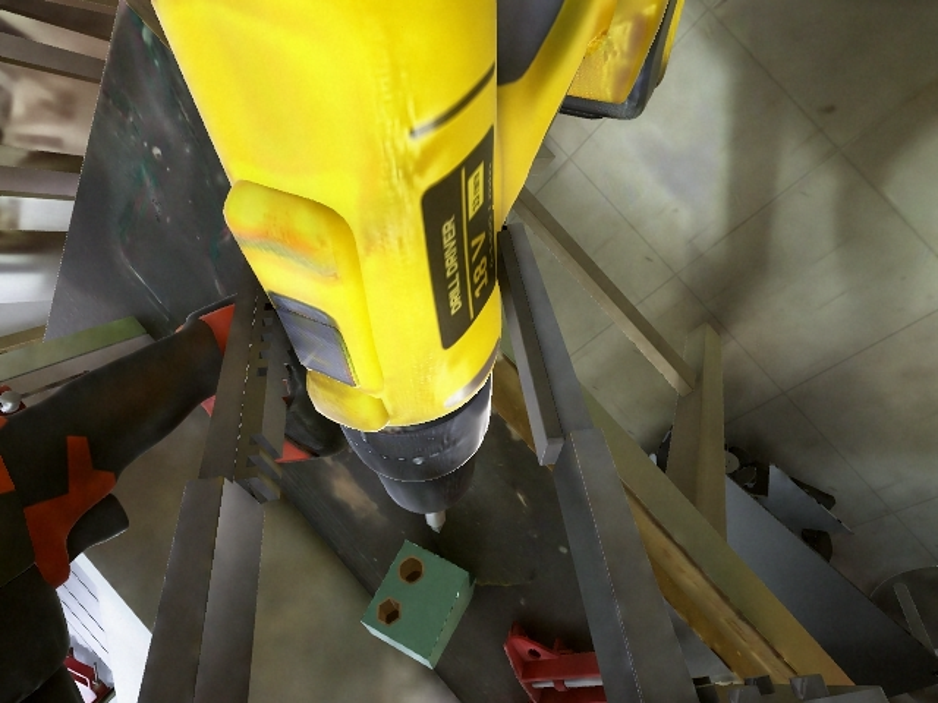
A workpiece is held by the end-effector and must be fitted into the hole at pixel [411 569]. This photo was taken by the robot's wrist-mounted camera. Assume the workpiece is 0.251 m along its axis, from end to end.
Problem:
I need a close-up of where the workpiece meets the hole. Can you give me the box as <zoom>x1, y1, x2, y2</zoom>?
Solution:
<zoom>380, 480, 540, 640</zoom>
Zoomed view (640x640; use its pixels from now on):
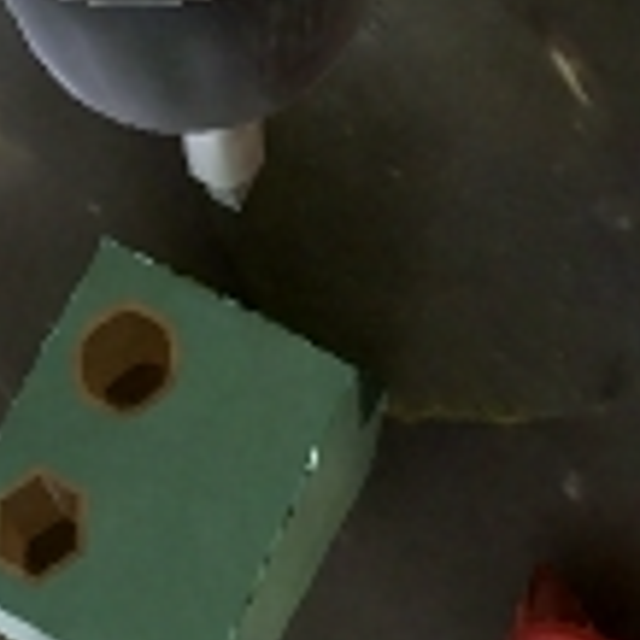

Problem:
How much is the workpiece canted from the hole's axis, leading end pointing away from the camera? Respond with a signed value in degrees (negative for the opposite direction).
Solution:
-0.3
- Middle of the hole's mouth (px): (125, 359)
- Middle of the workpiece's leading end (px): (235, 203)
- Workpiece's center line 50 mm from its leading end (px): (204, 48)
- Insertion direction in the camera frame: [0.01, 0.63, 0.78]
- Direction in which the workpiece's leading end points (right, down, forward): [0.02, 0.63, 0.78]

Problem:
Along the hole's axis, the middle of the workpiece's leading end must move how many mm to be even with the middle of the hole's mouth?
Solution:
Can't tell exactly at this size: roughly 54 to 89 mm. A closer look would settle it.
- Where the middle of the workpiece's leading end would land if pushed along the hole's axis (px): (258, 333)
